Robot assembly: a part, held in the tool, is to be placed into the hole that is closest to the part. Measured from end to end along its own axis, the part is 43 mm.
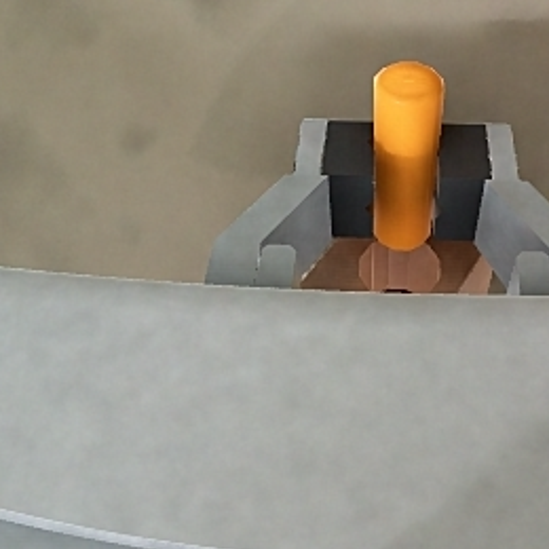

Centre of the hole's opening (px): (399, 267)
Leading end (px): (401, 231)
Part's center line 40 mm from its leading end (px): (408, 92)
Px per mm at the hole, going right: 4.6
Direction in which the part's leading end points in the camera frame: [0.03, 0.69, 0.72]
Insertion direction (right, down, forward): [0.02, 0.70, 0.71]
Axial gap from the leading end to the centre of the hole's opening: 2.1 mm
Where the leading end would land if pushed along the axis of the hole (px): (401, 237)
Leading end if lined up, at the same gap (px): (400, 261)
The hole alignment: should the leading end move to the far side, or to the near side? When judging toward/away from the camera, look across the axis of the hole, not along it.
Near side
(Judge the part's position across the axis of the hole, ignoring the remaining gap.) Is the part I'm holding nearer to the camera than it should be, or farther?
It's farther than it should be.
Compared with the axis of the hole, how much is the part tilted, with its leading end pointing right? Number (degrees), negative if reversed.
0
